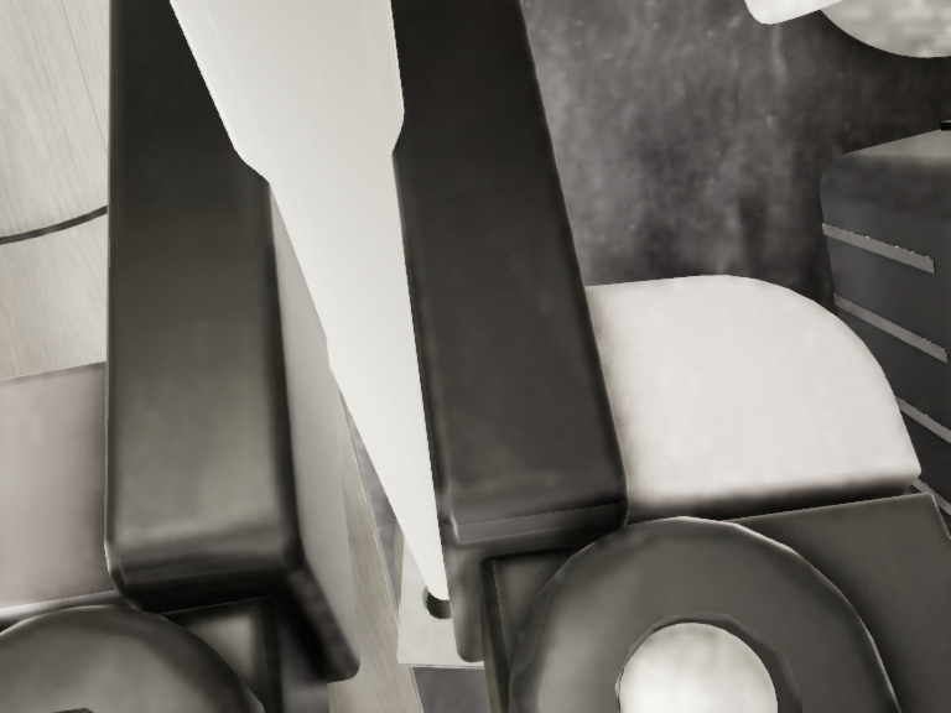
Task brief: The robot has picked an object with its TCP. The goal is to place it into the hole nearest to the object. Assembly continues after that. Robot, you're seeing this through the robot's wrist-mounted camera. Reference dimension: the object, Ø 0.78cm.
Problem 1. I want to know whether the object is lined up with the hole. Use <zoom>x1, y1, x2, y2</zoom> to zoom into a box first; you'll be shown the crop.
<zoom>380, 510, 510, 640</zoom>
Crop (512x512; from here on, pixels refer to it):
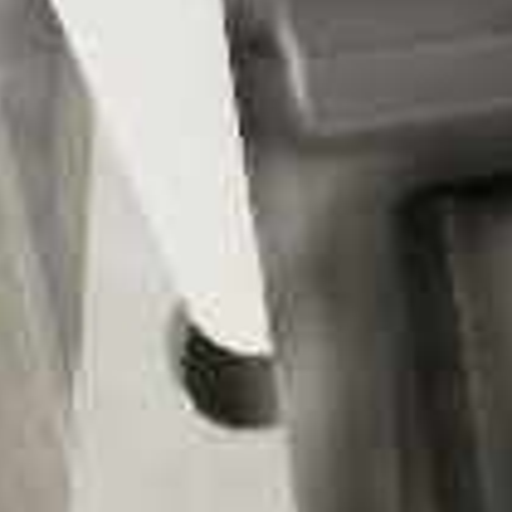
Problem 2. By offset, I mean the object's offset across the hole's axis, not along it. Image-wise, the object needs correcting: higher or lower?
Lower
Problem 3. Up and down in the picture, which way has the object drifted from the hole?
Up
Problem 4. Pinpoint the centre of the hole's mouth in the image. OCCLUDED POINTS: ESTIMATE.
(250, 344)
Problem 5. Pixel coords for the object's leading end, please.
(254, 278)
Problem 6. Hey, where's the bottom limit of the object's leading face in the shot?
(254, 353)
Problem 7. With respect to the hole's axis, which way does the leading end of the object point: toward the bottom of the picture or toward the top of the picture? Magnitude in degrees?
down, 1°
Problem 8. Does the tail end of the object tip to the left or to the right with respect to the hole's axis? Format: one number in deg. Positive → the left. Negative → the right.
-1
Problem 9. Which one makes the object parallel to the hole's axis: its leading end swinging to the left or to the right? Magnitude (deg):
right, 1°
